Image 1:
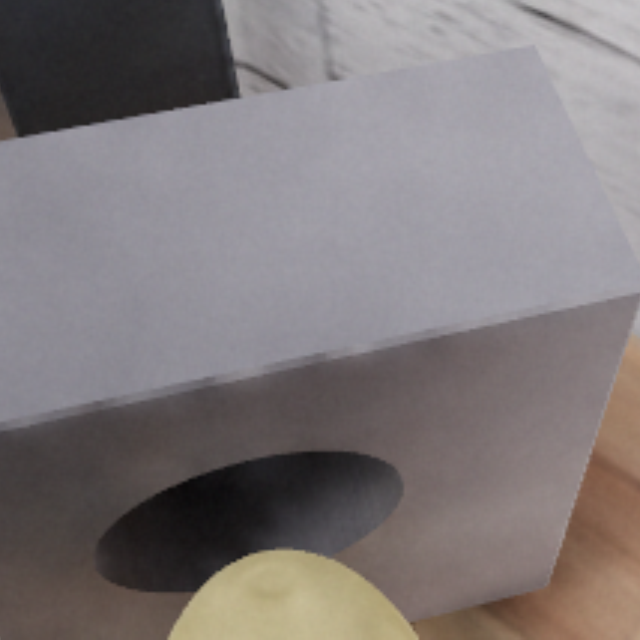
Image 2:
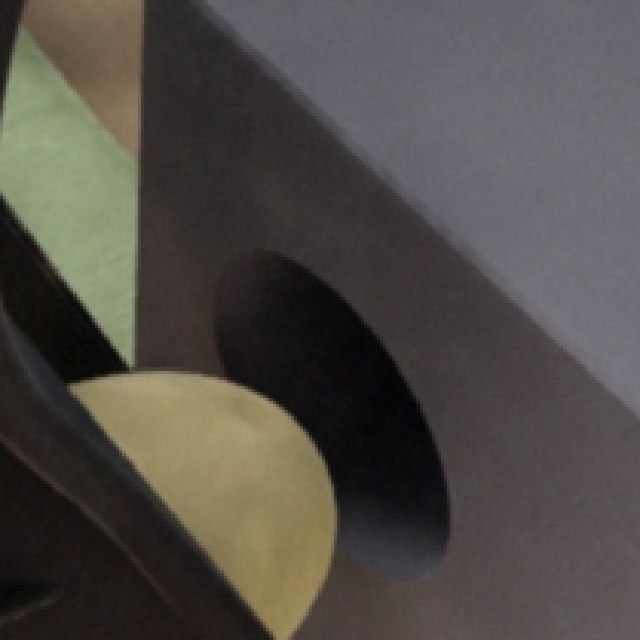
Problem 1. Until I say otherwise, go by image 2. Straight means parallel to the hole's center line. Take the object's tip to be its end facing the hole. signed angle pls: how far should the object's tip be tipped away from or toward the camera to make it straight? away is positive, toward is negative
-3°
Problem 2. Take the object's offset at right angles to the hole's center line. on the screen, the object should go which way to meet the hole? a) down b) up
b
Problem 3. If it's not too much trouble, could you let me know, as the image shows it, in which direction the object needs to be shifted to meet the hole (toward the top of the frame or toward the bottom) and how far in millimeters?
Toward the top of the frame, 2 mm
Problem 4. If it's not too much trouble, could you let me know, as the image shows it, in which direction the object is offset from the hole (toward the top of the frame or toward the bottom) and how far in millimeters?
Toward the bottom of the frame, 2 mm
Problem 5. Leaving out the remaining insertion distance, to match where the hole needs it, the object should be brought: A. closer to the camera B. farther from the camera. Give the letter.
A
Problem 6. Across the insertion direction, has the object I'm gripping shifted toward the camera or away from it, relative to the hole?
It has shifted away from the camera.
